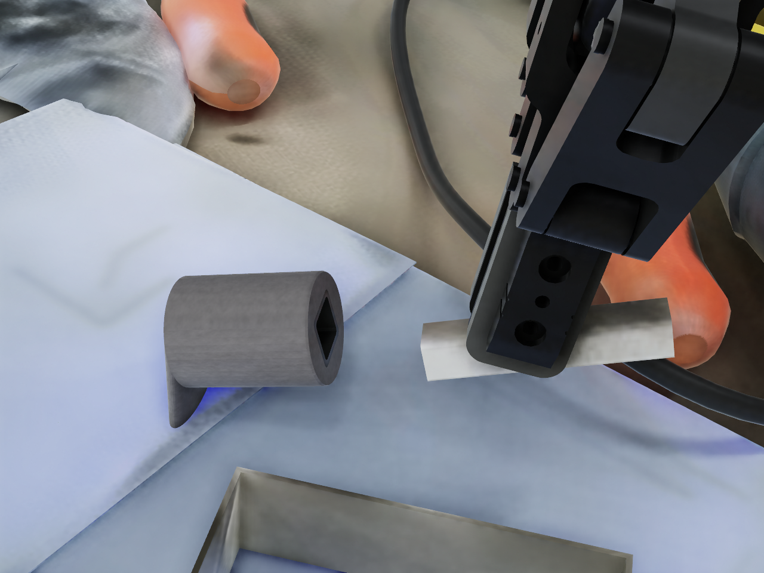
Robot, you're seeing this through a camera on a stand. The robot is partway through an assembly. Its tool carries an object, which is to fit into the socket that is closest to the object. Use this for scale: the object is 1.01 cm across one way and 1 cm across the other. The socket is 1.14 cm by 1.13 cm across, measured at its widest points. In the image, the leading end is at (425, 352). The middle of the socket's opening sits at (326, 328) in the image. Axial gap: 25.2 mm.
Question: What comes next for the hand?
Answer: Swing the object's rear end 5 deg toward the bottom of the picture and 5 deg nearer to the camera, pivoting on its leading end. Turn it 6 deg anticlockwise, as seen from its rear end. Shift the object 6.0 mm toward the top of the picture and 5.1 mm further from the camera. Then push it straight in.
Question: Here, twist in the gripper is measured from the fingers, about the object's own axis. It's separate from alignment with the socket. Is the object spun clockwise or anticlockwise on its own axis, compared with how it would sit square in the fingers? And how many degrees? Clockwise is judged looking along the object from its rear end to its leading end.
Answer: anticlockwise, 1 deg
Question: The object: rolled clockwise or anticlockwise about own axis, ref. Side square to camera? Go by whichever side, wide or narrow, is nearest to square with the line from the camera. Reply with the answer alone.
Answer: anticlockwise
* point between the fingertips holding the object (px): (521, 313)
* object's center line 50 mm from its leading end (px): (650, 329)
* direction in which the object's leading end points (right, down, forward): [-0.98, 0.11, 0.18]
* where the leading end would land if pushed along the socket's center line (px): (320, 353)
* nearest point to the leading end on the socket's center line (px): (430, 325)
